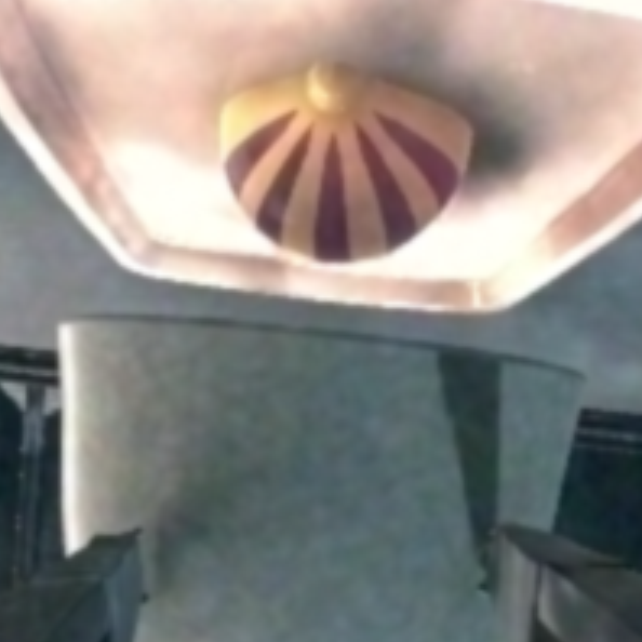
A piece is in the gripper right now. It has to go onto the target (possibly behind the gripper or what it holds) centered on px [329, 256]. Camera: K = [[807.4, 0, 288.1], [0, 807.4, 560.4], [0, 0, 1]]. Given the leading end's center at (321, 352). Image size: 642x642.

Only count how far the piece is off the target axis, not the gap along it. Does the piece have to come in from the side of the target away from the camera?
Yes
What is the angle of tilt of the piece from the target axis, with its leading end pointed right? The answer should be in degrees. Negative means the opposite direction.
0
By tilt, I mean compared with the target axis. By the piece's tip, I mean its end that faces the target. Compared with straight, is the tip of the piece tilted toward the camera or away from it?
The tip is tilted 4° toward the camera.
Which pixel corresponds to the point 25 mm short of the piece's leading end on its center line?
(310, 455)
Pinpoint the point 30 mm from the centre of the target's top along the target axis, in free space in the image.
(315, 387)
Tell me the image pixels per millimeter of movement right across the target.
4.3
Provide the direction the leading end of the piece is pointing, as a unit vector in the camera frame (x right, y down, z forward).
[0.10, -0.98, -0.18]
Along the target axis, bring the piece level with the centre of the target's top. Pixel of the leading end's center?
(330, 266)
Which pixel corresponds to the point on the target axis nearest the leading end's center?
(319, 347)
